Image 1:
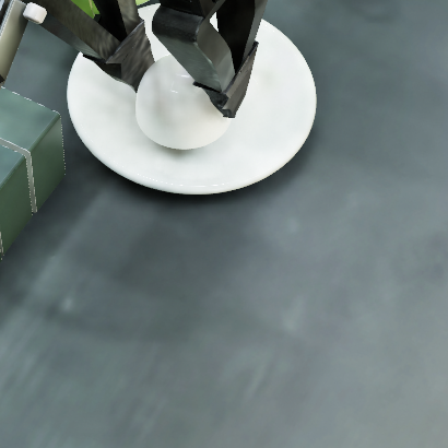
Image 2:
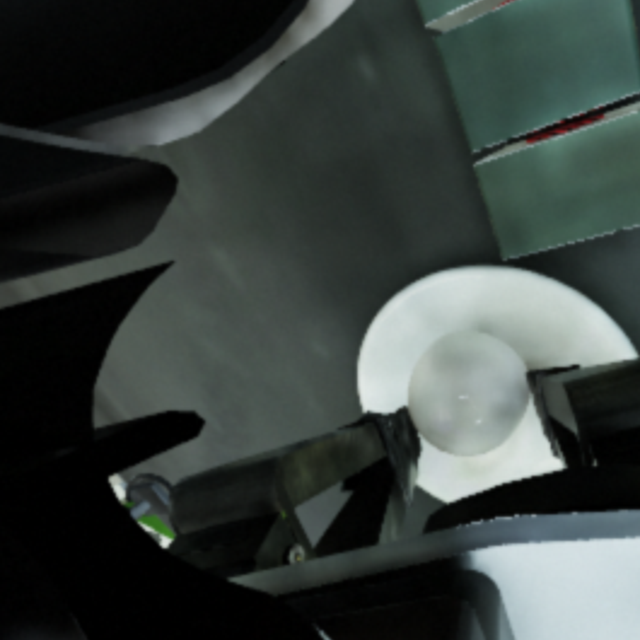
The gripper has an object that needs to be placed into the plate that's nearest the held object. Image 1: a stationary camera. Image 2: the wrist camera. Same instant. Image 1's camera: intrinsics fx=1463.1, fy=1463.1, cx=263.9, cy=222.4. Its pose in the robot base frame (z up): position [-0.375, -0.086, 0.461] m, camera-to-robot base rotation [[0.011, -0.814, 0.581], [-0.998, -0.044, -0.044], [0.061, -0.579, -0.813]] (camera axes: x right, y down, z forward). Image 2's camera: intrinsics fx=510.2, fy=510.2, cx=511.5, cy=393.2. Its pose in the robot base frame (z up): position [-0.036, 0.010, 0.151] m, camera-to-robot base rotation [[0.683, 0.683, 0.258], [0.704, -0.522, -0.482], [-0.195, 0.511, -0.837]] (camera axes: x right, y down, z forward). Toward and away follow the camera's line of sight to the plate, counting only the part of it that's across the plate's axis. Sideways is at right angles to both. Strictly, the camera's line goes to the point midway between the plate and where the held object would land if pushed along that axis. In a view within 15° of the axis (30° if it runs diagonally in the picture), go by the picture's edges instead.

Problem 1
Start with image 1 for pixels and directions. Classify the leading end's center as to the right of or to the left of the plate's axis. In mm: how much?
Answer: left, 3.5 mm

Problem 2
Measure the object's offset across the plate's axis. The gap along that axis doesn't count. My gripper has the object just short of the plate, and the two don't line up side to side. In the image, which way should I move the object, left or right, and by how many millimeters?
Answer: Right, 3.5 mm

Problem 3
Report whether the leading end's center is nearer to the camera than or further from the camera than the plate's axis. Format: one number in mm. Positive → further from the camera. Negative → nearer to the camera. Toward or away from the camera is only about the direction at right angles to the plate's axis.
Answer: -12.9
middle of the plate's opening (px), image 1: (193, 91)
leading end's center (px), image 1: (184, 113)
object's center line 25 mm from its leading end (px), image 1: (183, 70)
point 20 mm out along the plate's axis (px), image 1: (194, 57)
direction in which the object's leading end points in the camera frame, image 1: [-0.04, 0.60, 0.80]
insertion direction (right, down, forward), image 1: [-0.06, 0.58, 0.81]
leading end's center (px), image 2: (473, 383)
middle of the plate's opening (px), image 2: (495, 413)
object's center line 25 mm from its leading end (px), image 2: (453, 427)
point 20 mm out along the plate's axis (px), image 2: (480, 448)
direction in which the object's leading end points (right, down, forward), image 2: [0.16, -0.51, 0.84]
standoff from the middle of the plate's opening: 1.5 mm
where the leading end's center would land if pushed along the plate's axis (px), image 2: (474, 381)
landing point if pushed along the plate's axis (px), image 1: (184, 115)
